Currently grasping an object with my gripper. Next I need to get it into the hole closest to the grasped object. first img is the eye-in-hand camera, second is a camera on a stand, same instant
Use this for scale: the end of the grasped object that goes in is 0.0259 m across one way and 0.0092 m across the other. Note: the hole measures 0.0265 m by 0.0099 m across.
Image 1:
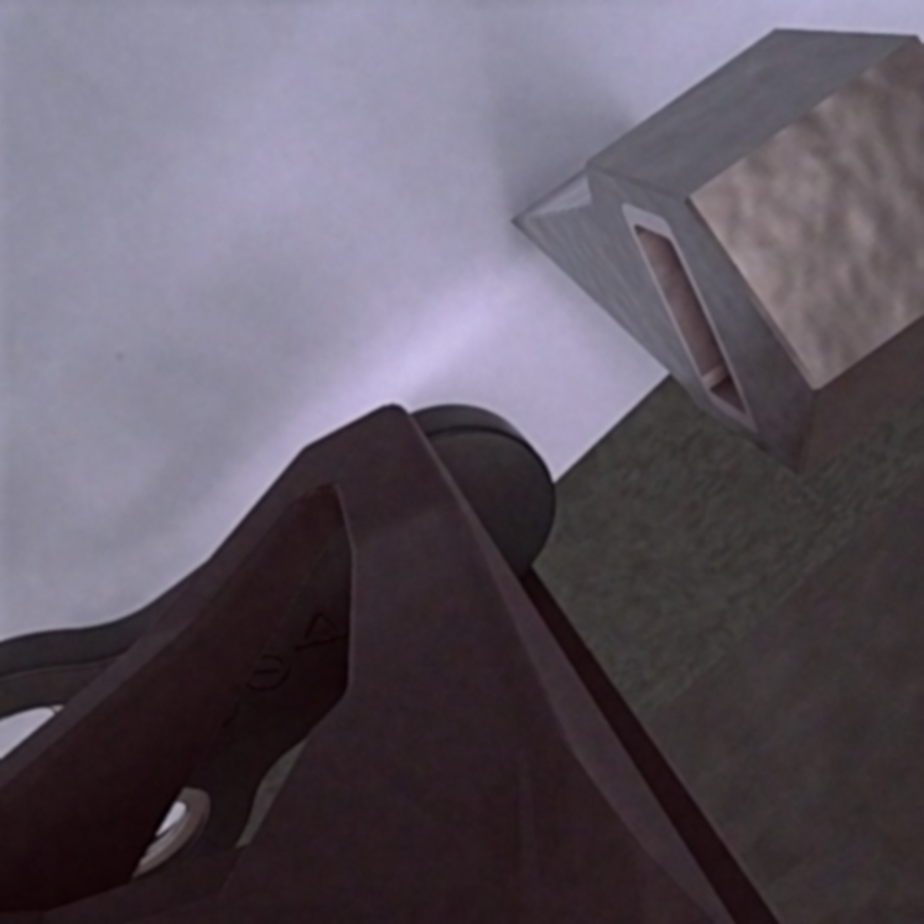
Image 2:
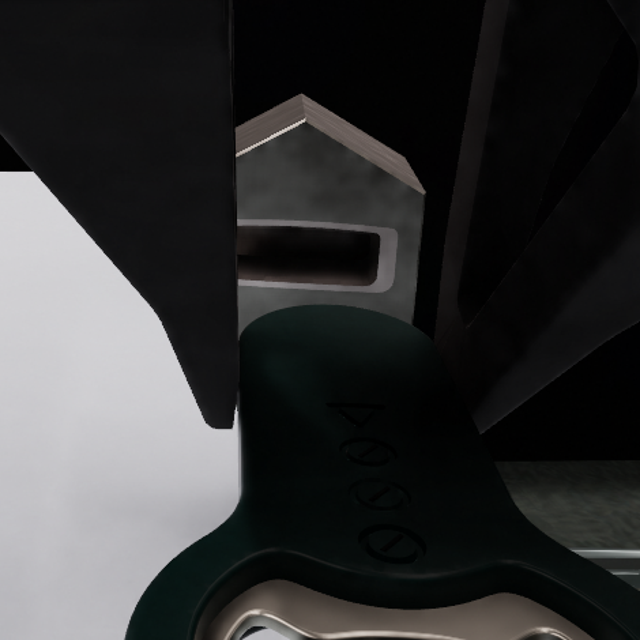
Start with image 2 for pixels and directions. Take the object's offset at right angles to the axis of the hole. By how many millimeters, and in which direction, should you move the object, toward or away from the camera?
4.6 mm toward the camera
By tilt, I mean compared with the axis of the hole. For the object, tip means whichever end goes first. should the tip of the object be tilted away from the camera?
yes
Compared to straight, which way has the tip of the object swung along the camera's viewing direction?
Toward the camera
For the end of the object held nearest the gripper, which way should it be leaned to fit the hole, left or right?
left
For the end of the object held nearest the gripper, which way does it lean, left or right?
right
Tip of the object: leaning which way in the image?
Left
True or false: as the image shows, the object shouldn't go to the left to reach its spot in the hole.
False
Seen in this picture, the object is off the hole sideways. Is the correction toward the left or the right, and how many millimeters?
Toward the left, 3.4 mm
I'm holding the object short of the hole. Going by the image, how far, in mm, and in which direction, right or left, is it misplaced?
3.4 mm, right
